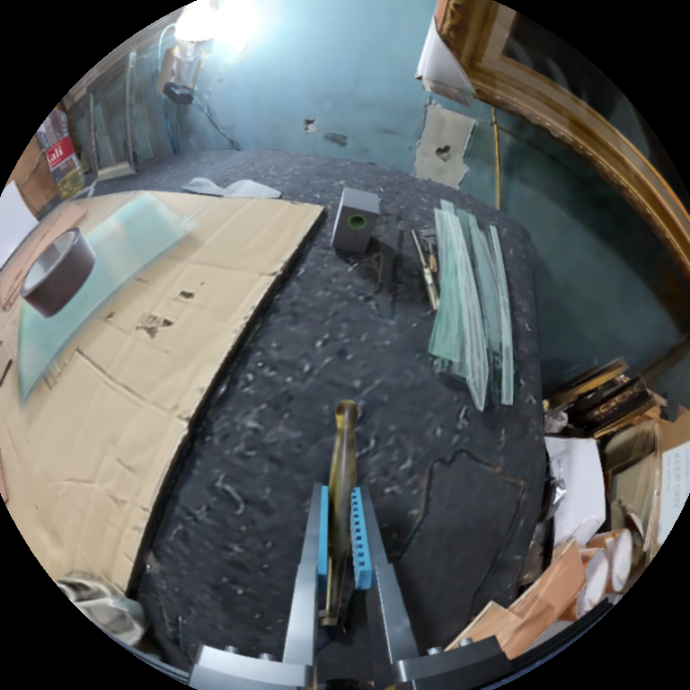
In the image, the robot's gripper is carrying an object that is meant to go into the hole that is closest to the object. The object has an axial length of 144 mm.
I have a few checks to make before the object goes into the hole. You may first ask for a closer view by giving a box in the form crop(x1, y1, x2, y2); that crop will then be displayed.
crop(210, 180, 550, 520)
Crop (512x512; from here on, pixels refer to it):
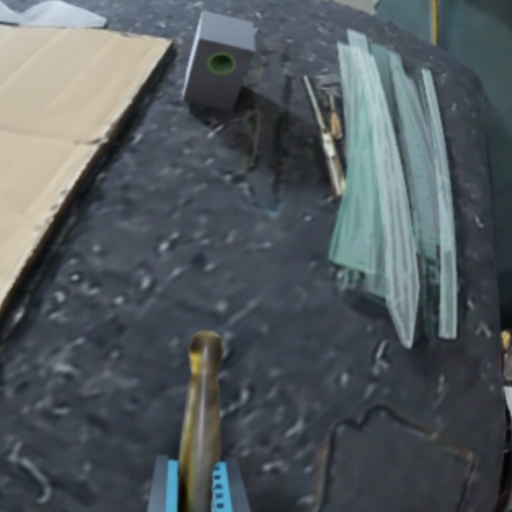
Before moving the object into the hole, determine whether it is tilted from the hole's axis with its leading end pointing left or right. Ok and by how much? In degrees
right, 1°
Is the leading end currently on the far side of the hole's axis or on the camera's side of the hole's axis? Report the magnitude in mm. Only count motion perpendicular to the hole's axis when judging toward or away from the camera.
camera's side, 1 mm
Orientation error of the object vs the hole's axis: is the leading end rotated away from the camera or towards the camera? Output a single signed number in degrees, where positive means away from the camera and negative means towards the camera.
-12
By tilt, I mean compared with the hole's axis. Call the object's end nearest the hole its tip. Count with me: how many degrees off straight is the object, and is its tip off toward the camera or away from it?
12 degrees, toward the camera.
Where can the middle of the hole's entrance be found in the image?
(221, 63)
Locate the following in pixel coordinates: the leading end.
(207, 331)
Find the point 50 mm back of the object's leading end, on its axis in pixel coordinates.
(196, 484)
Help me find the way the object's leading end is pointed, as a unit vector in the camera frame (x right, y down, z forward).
[0.07, -0.95, 0.30]
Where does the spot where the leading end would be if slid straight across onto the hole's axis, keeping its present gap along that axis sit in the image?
(208, 331)
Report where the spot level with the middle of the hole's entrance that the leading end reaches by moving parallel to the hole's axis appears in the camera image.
(220, 62)
